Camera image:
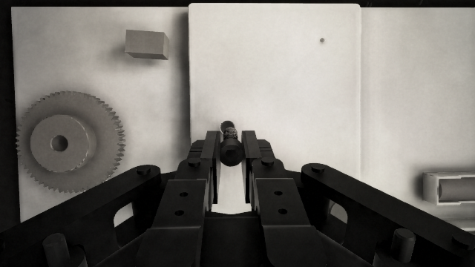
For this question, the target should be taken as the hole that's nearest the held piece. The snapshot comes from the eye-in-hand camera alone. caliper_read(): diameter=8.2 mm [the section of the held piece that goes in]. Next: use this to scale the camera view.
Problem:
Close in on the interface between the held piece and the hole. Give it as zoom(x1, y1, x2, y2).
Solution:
zoom(180, 90, 280, 190)
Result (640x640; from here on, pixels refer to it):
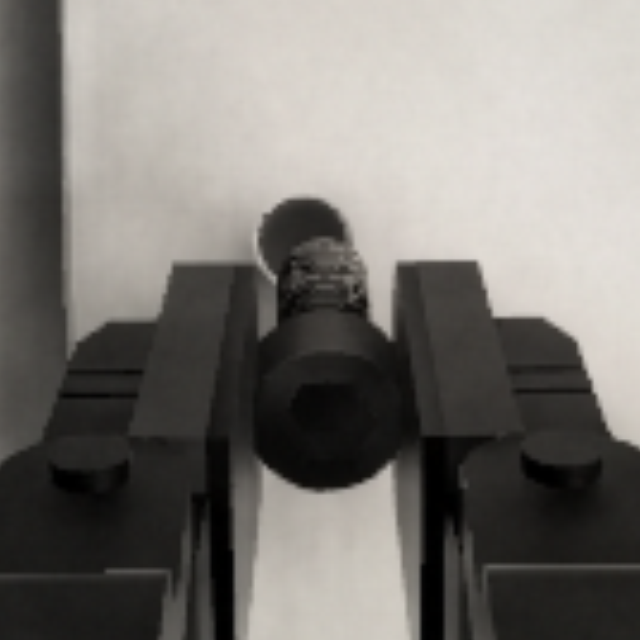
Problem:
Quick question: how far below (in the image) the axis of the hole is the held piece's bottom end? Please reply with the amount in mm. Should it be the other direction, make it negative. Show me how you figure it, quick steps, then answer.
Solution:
Leading end at [322, 278], hole at [303, 244]
Gap along the axis ≈ 5.7 mm
Pushed straight in, it lands at [321, 275]
Its miss has a component of 31.3 px down in the image
Scale that way ≈ 10.46 px/mm
Offset = 31.3 / 10.46 = 3.0 mm
Final answer: +3.0
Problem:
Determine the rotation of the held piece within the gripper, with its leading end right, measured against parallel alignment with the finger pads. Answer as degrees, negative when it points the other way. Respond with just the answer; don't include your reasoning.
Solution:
-1
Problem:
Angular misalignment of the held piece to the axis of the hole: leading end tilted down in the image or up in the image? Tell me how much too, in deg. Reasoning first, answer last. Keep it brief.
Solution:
Leading end at [322, 278]
20 mm back along its center line: [326, 376]
If it were straight, that would be at [326, 288]
The difference has a component of 88.8 px down in the image
At about 12.06 px/mm, that's 88.8 / 12.06 = 7.4 mm
Its tail end leans asin(7.4 / 20) = 22° that way, so its leading end points up in the image
Final answer: up, 22°
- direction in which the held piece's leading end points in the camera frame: [-0.04, -0.41, 0.91]
